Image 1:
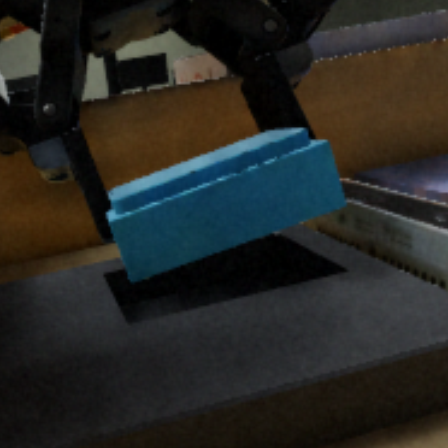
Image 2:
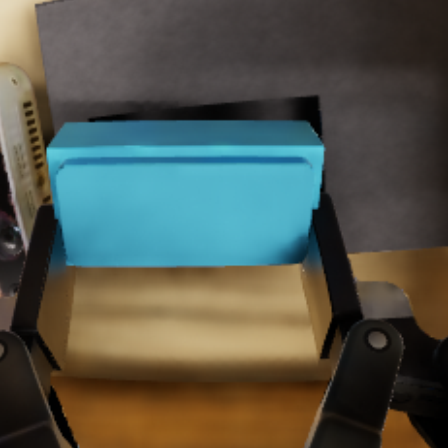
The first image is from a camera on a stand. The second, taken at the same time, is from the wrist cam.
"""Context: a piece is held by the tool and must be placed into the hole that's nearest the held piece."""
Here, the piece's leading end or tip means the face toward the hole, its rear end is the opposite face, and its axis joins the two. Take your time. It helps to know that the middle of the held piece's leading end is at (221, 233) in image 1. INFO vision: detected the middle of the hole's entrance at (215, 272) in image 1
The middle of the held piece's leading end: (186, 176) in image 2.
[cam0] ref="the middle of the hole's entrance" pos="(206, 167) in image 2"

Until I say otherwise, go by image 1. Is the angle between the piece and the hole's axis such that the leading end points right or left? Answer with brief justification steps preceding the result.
Leading end at (221, 233)
20 mm back along its center line: (202, 174)
If it were straight, that would be at (216, 172)
The difference has a component of 14.5 px left
At about 3.38 px/mm, that's 14.5 / 3.38 = 4.3 mm
Its rear end leans asin(4.3 / 20) = 12° that way, so its leading end points right
Final answer: right

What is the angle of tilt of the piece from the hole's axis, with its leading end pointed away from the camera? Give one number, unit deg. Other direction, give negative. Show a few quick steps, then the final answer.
If it were straight, the piece would be seen about 69° from end-on
It's seen about 73° from end-on
Its rear end leans 73 - 69 = 4° farther from the camera, so its leading end points closer to the camera
Final answer: -4

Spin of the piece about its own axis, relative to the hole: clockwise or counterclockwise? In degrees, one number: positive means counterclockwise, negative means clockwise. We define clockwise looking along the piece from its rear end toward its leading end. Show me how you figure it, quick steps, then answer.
Across its leading end, its midline runs from (126, 267) to (318, 198)
Matched to the hole, that would run from (128, 271) to (311, 196)
So it's rolled about 8° clockwise
Final answer: -8

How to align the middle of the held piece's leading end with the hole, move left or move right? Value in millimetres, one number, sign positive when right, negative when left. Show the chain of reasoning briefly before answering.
Leading end at (221, 233), hole at (215, 272)
Gap along the axis ≈ 13.5 mm
Pushed straight in, it lands at (225, 271)
Its miss has a component of 10.0 px right
Scale that way ≈ 3.18 px/mm
Offset = 10.0 / 3.18 = 3.1 mm
Final answer: -3.1

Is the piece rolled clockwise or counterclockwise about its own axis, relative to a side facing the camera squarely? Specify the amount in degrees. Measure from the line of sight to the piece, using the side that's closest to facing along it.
counterclockwise, 12 degrees

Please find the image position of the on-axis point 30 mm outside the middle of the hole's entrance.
(206, 184)

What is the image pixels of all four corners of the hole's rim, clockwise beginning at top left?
(102, 273), (279, 233), (350, 270), (127, 324)

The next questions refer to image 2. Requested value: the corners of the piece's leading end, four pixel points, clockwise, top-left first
(64, 122), (308, 121), (298, 227), (76, 229)

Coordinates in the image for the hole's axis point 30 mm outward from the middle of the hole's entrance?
(184, 199)

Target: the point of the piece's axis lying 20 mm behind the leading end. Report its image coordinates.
(185, 210)

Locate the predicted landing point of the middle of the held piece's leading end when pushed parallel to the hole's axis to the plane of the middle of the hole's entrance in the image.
(195, 164)
